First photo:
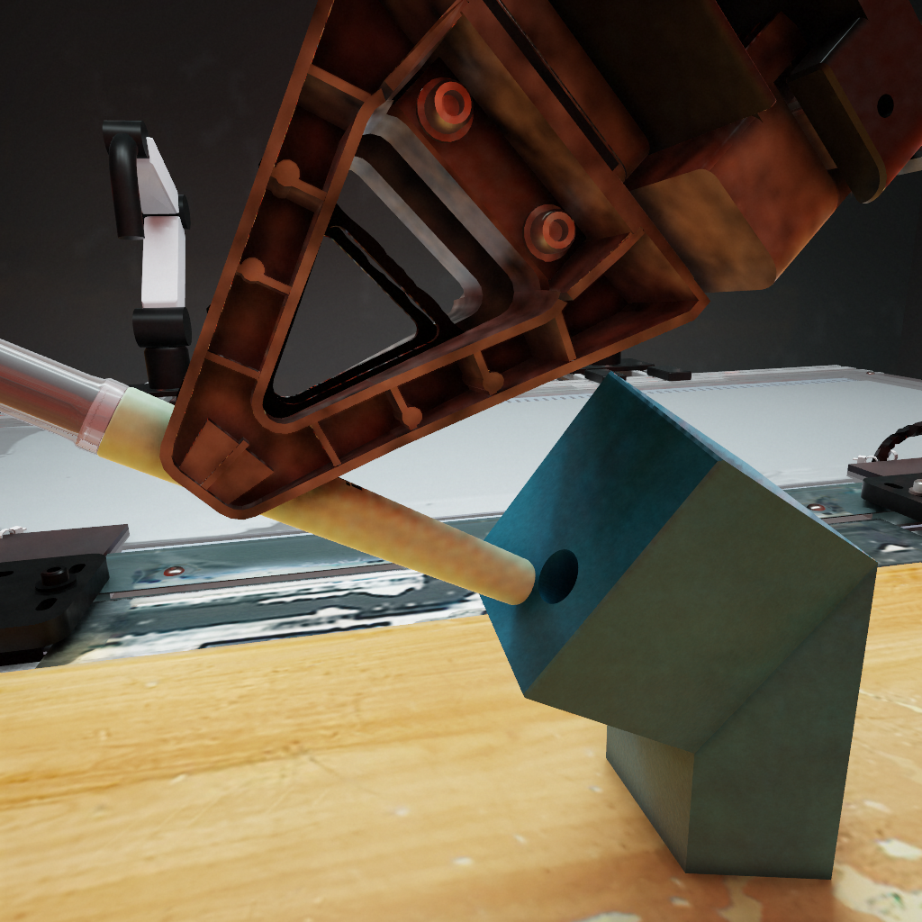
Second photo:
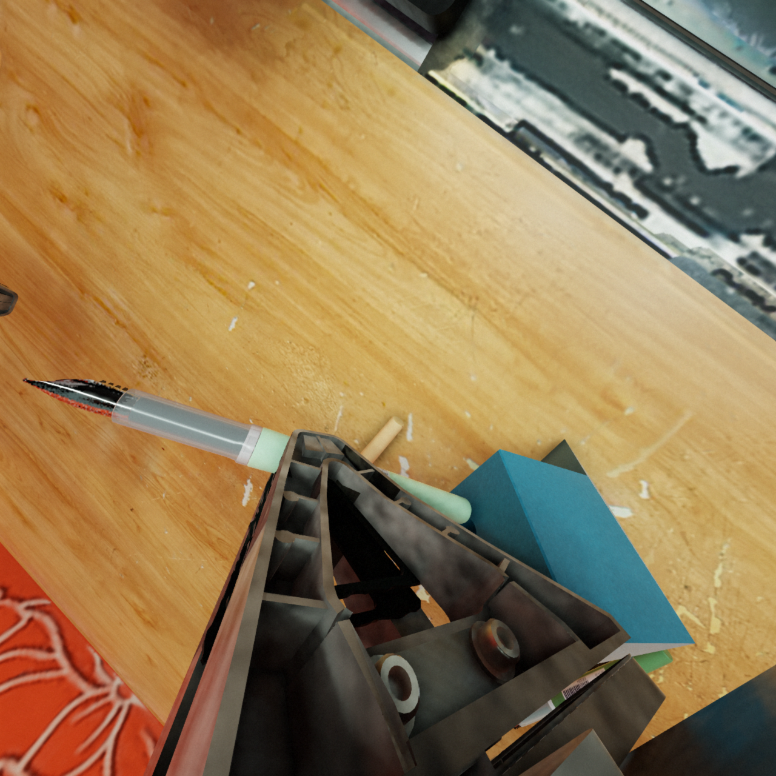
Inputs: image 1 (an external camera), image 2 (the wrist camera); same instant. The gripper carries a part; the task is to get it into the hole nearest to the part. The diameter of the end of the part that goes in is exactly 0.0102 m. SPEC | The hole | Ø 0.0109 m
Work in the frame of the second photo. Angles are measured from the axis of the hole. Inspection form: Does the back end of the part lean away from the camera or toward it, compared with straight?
The back end leans 2° toward the camera.

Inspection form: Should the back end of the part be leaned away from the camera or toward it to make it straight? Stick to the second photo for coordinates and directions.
The back end should be leaned 2° away from the camera.

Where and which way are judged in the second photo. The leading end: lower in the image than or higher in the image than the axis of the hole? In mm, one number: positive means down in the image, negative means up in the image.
-7.6

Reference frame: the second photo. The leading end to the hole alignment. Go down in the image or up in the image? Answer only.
Down

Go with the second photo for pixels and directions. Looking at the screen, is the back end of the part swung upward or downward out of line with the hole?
upward

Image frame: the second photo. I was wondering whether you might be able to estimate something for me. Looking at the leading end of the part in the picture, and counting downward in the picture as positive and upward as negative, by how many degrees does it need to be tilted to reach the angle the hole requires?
-5°
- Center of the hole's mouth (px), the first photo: (557, 576)
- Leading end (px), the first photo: (523, 583)
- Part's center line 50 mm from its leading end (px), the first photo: (287, 489)
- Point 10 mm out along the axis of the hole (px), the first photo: (518, 558)
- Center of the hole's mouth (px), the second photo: (466, 533)
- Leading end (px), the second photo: (464, 511)
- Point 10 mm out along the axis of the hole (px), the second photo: (444, 530)
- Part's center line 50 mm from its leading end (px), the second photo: (344, 473)
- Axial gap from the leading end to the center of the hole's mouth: 2.1 mm
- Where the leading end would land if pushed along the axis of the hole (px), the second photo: (468, 512)
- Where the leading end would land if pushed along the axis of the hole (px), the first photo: (531, 587)

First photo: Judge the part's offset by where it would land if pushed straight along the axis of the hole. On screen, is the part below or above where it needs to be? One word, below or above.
below

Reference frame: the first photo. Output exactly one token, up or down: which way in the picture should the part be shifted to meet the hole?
up

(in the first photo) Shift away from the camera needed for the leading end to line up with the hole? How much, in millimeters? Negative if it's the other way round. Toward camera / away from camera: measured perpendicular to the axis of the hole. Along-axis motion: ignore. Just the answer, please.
-6.4
